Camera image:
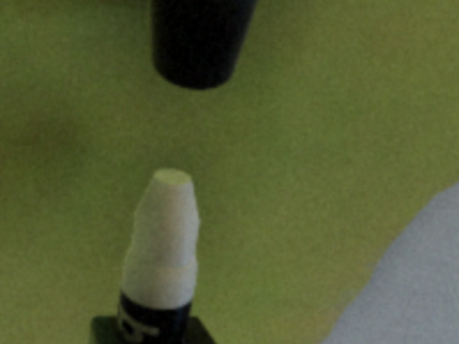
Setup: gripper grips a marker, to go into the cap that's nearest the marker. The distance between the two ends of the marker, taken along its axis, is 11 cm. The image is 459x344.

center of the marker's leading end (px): (172, 176)
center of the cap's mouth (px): (193, 60)
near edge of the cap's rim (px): (188, 87)
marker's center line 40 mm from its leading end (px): (151, 326)
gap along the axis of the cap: 31.1 mm
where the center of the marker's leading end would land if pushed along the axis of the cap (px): (190, 68)
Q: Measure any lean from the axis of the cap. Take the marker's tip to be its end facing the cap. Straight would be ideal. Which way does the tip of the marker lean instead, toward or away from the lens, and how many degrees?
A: Away from the lens, 28°
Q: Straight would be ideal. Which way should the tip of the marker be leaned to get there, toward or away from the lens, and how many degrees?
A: Toward the lens, 28°
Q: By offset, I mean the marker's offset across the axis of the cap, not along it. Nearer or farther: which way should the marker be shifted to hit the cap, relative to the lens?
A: Farther
